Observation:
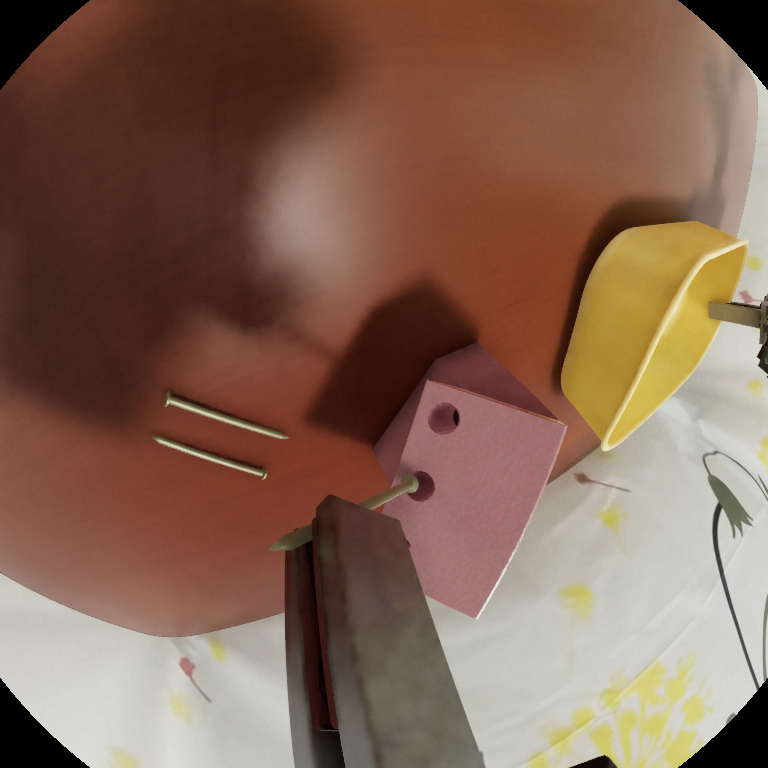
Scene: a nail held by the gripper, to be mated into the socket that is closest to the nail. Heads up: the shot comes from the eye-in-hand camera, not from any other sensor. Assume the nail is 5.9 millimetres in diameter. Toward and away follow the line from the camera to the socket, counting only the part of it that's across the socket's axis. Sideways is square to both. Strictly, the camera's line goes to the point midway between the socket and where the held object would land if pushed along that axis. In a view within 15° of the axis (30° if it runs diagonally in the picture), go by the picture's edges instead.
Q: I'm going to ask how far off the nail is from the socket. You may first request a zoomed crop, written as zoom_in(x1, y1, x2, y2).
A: zoom_in(360, 440, 470, 550)
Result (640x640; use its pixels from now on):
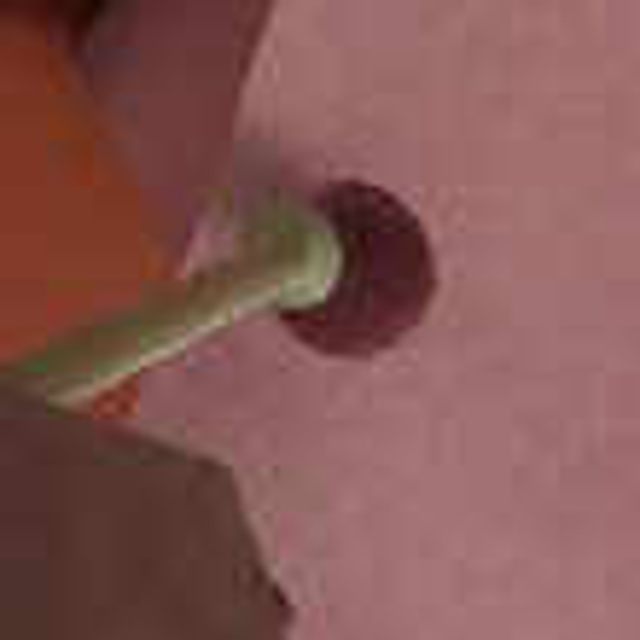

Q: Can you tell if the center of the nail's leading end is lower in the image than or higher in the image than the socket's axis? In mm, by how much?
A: higher, 2.2 mm

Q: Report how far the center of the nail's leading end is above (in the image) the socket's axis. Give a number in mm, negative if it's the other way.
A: 2.2

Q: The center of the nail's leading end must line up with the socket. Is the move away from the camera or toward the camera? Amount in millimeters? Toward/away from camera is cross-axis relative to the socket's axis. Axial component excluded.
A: toward, 2.0 mm

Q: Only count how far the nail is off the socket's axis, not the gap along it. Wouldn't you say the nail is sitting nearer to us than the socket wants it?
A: No

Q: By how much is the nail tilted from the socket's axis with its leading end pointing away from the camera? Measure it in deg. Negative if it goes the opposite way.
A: -1

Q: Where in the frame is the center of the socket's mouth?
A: (346,269)

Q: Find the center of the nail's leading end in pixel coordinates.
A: (292,252)

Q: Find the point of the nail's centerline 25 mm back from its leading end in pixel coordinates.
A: (62,370)

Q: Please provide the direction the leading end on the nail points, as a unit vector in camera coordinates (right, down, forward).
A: [0.46, 0.06, 0.88]

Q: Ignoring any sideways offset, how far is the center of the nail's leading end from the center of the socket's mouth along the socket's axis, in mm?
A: 0.8 mm

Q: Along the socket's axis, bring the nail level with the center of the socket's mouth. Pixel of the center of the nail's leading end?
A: (298,249)

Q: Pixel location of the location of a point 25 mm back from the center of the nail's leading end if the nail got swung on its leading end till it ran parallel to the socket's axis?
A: (63,359)
